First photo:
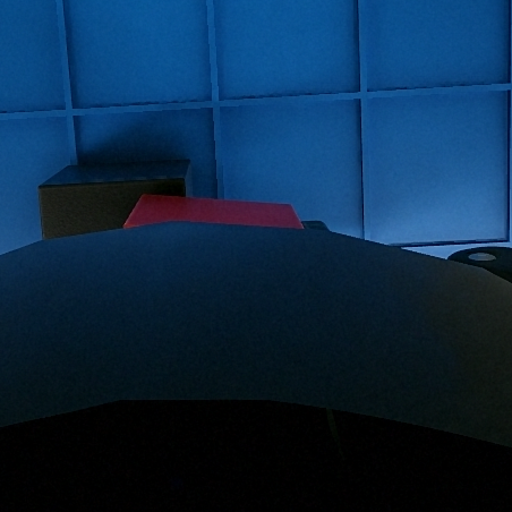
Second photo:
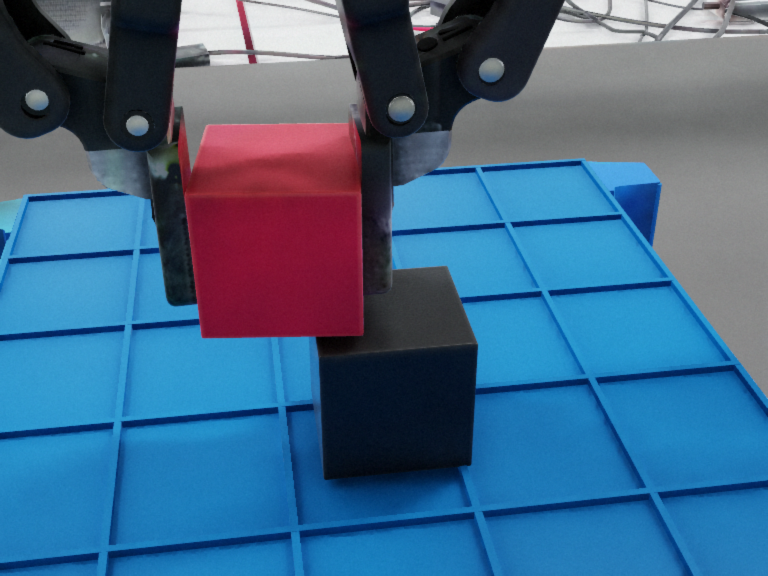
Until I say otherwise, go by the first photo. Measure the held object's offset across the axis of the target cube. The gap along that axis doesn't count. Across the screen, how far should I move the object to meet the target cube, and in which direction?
23 mm to the left

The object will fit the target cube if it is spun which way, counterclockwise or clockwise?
counterclockwise
